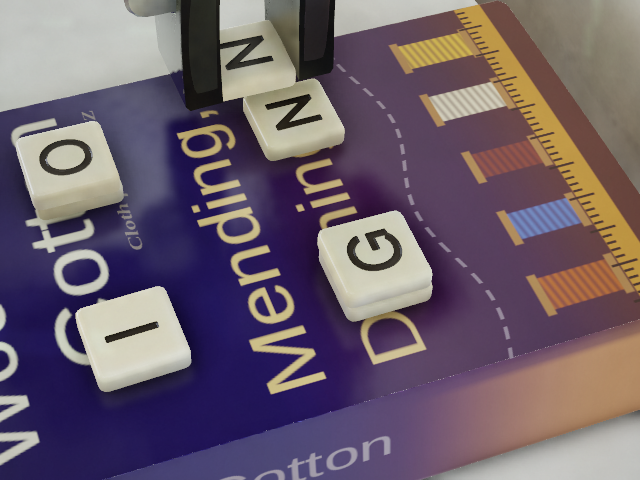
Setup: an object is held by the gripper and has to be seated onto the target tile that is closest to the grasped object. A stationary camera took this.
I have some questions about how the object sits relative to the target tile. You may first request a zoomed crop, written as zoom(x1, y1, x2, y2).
zoom(80, 0, 380, 300)
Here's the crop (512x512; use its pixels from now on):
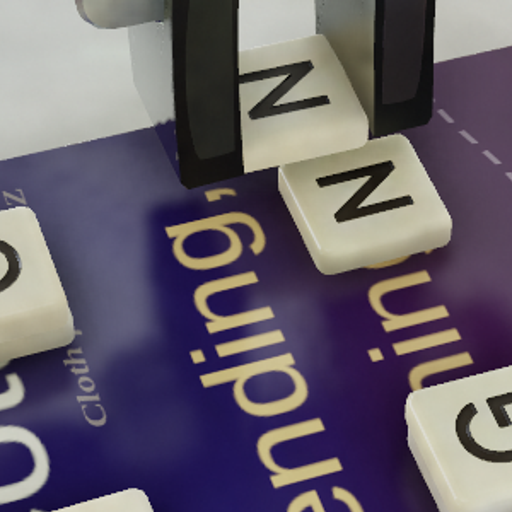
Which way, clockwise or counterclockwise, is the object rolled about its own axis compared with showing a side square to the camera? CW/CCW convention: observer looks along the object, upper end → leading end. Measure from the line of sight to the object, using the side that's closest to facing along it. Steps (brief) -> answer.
Across its leading end, its midline runs from [213, 127] to [348, 98]
Square to the camera, that would run from [210, 112] to [352, 113]
So it's rolled about 17° counterclockwise
=> Counterclockwise
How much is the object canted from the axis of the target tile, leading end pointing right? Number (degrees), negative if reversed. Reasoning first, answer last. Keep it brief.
Leading end at [281, 113]
10 mm back along its center line: [281, 58]
If it were straight, that would be at [280, 57]
The difference has a component of 0.4 px right
At about 7.56 px/mm, that's 0.4 / 7.56 = 0.1 mm
Its upper end leans asin(0.1 / 10) = 1° that way, so its leading end points left
=> -1
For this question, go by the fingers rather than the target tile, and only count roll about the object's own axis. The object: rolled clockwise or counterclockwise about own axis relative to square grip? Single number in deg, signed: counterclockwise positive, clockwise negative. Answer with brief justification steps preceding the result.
Across its leading end, its midline runs from [213, 127] to [348, 98]
Square in the fingers, that would run from [214, 129] to [347, 96]
So it's rolled about 3° clockwise
=> -3
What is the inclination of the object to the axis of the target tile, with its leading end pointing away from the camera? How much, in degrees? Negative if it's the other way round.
1
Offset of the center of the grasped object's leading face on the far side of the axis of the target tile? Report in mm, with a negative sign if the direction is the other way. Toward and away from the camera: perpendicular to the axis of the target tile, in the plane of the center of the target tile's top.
8.0
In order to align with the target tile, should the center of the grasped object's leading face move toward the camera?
Yes
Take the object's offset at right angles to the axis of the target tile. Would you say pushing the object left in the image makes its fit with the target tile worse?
Yes
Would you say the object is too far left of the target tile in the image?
Yes
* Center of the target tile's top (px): [364, 190]
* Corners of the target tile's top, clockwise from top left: [273, 159], [405, 128], [456, 222], [321, 256]
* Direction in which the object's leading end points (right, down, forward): [-0.04, 0.62, 0.78]
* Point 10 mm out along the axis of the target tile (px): [365, 137]
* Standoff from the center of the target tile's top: 6.7 mm
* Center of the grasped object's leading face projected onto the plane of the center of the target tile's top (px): [281, 148]
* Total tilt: 1 deg
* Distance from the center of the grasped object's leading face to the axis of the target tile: 13.9 mm
